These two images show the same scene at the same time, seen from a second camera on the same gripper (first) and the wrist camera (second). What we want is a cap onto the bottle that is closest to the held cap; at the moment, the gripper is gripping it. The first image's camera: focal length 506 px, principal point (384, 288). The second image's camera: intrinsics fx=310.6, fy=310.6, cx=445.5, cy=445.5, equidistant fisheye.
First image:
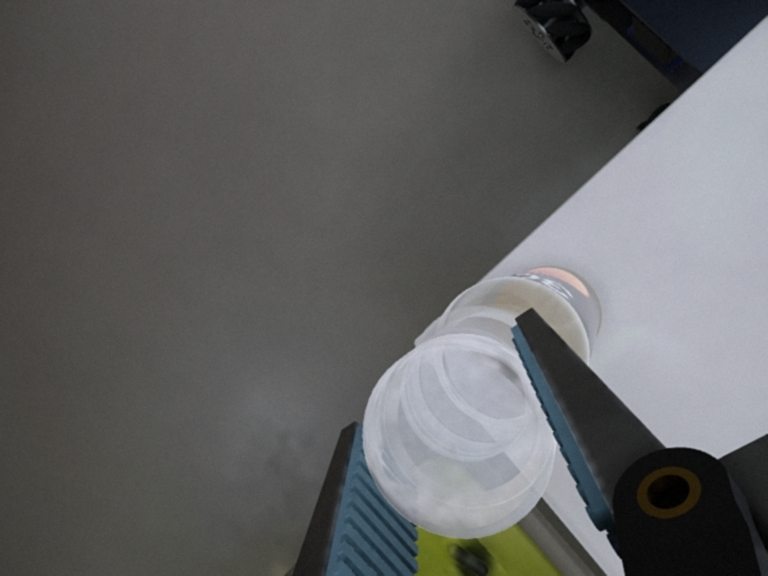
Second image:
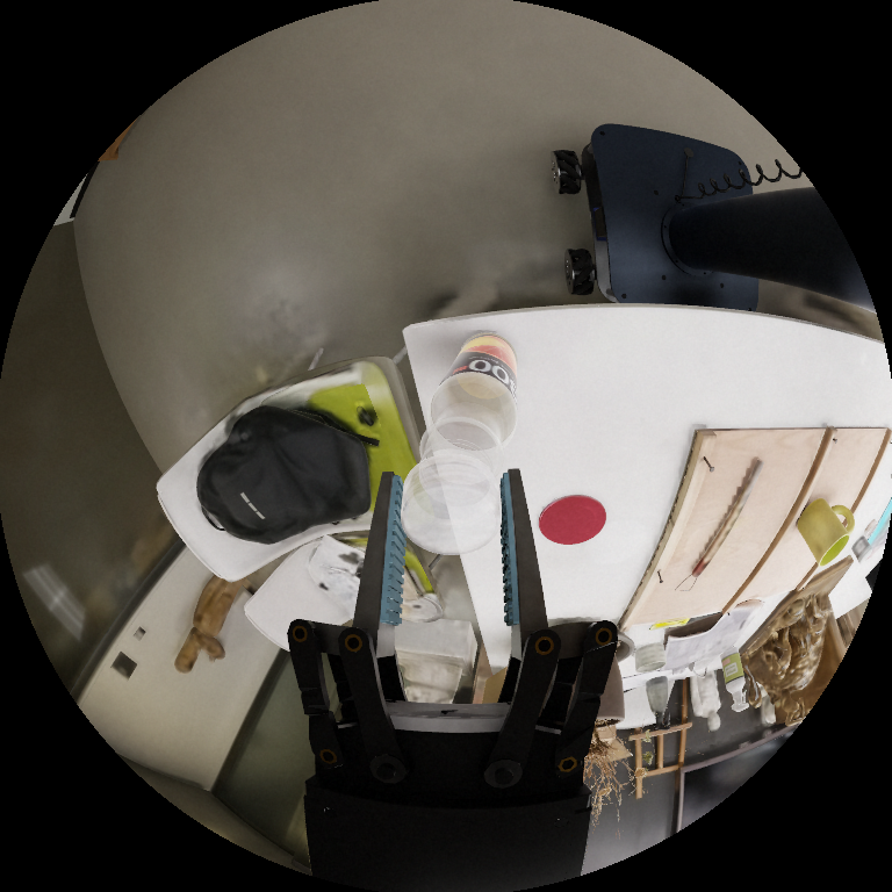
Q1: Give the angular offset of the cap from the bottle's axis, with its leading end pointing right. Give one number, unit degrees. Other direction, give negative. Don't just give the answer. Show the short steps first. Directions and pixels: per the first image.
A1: Leading end at (465, 420)
20 mm back along its center line: (452, 441)
If it were straight, that would be at (438, 451)
The difference has a component of 13.6 px right
At about 4.72 px/mm, that's 13.6 / 4.72 = 2.9 mm
Its tail end leans asin(2.9 / 20) = 8° that way, so its leading end points left
=> -8
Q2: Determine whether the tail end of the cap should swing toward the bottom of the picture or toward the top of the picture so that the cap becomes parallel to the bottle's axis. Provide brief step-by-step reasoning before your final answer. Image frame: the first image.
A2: Leading end at (465, 420)
20 mm back along its center line: (452, 441)
If it were straight, that would be at (438, 451)
The difference has a component of 11.2 px toward the top of the picture
At about 4.71 px/mm, that's 11.2 / 4.71 = 2.4 mm
Its tail end leans asin(2.4 / 20) = 7° that way, so its leading end points toward the bottom of the picture
=> down
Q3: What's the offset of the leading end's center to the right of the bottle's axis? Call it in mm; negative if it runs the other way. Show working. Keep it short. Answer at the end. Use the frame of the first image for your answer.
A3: Leading end at (465, 420), bottle at (462, 394)
Gap along the axis ≈ 5.8 mm
Pushed straight on, it lands at (471, 413)
Its miss has a component of 9.0 px right
Scale that way ≈ 3.88 px/mm
Offset = 9.0 / 3.88 = 2.3 mm
=> 2.3
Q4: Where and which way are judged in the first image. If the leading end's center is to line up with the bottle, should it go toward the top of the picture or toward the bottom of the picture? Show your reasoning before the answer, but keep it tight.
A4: Leading end at (465, 420), bottle at (462, 394)
Gap along the axis ≈ 5.8 mm
Pushed straight on, it lands at (471, 413)
Its miss has a component of 17.3 px toward the bottom of the picture
Scale that way ≈ 3.85 px/mm
Offset = 17.3 / 3.85 = 4.5 mm
=> up
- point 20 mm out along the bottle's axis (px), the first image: (437, 419)
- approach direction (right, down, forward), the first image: [0.42, -0.08, 0.90]
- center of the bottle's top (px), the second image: (455, 475)
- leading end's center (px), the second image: (451, 492)
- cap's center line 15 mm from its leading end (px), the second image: (451, 516)
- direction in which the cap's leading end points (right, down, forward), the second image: [0.02, -0.52, 0.85]
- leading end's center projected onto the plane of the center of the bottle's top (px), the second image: (454, 484)
